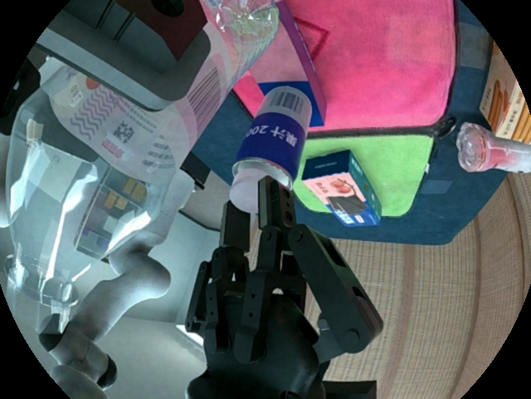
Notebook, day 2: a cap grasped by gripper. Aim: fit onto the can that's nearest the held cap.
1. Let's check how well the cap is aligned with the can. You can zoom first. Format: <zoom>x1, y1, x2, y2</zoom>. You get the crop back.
<zoom>200, 110, 320, 230</zoom>
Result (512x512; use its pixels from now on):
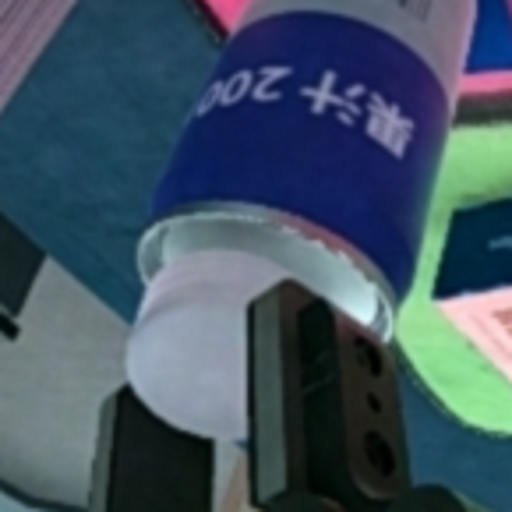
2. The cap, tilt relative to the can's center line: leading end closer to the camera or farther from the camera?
Farther
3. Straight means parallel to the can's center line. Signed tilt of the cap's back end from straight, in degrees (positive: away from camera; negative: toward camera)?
-22°
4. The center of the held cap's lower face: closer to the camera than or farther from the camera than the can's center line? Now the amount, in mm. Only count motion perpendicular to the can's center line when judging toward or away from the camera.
Closer, 3 mm
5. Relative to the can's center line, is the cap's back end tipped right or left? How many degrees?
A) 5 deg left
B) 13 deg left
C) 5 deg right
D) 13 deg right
C
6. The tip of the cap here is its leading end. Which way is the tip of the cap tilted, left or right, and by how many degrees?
Left, 5 degrees
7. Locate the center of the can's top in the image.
(266, 287)
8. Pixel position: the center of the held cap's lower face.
(230, 321)
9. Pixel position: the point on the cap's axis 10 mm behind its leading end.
(221, 359)
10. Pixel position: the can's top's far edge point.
(248, 333)
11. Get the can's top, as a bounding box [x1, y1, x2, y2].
[159, 216, 376, 345]
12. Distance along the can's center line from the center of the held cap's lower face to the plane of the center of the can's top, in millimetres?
11 mm
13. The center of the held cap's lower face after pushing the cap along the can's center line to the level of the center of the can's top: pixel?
(249, 271)
